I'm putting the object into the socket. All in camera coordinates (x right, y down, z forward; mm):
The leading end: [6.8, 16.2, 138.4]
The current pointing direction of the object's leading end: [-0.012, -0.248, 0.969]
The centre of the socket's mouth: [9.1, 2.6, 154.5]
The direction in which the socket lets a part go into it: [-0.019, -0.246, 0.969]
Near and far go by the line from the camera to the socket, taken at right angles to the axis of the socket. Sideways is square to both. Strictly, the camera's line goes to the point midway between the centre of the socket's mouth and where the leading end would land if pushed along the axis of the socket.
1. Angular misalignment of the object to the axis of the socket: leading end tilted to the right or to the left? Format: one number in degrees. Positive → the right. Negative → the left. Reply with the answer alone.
0
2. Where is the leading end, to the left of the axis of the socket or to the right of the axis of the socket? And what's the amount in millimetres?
left, 5 mm
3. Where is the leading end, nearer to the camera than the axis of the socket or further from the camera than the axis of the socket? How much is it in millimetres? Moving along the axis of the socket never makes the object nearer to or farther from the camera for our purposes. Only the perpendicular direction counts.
further, 8 mm
